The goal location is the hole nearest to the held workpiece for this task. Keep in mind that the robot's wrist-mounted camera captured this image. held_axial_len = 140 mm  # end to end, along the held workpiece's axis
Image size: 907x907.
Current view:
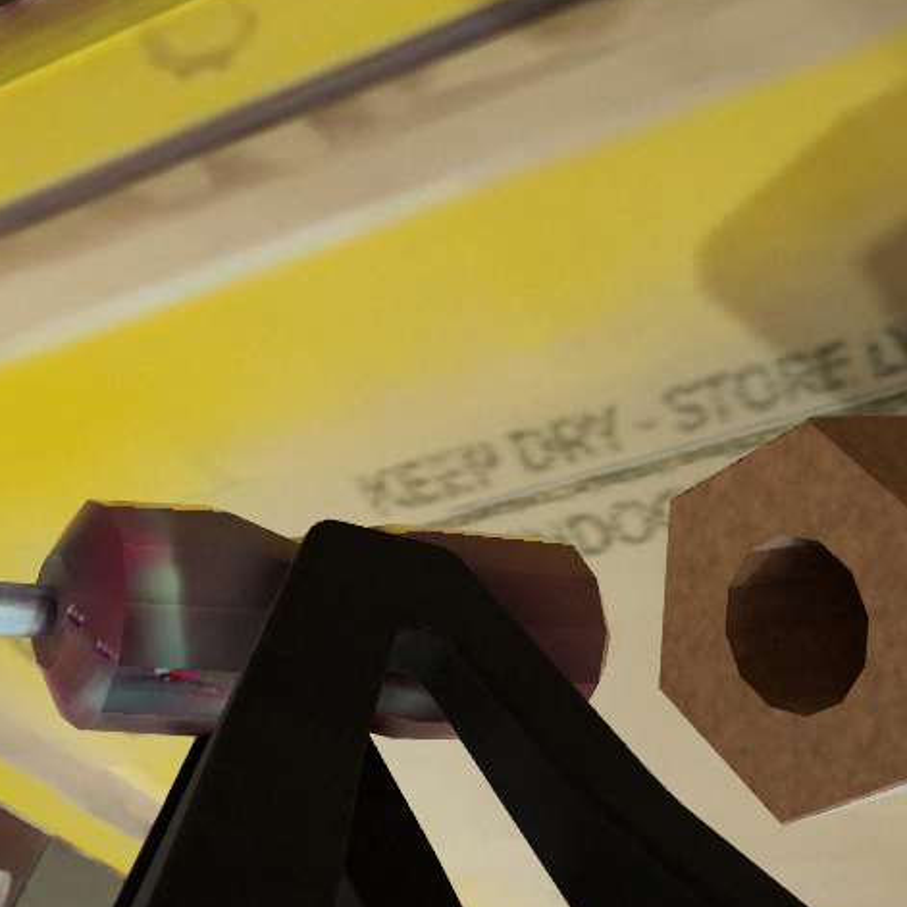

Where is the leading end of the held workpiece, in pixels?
[574, 639]
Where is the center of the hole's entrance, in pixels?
[793, 625]
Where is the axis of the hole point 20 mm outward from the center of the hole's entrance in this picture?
[678, 643]
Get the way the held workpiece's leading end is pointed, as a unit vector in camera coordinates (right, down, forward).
[0.82, 0.09, 0.56]
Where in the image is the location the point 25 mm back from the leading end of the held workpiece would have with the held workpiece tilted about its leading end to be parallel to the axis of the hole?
[383, 667]
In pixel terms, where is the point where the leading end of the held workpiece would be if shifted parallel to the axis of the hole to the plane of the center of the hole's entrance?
[781, 610]
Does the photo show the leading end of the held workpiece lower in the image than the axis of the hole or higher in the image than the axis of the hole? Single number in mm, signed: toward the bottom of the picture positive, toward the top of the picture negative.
-2.0
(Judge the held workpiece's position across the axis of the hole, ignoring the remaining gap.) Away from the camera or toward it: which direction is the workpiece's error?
Away from the camera.
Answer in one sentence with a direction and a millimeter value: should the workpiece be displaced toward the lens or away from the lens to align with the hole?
It should be displaced 1.4 mm toward the lens.
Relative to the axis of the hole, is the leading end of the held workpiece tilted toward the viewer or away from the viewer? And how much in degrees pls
6° toward
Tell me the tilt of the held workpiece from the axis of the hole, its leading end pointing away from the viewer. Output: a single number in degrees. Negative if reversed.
-6
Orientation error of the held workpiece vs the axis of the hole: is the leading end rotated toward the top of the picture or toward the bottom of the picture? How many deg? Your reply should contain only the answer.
9° down
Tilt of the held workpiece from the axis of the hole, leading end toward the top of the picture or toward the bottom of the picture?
Down
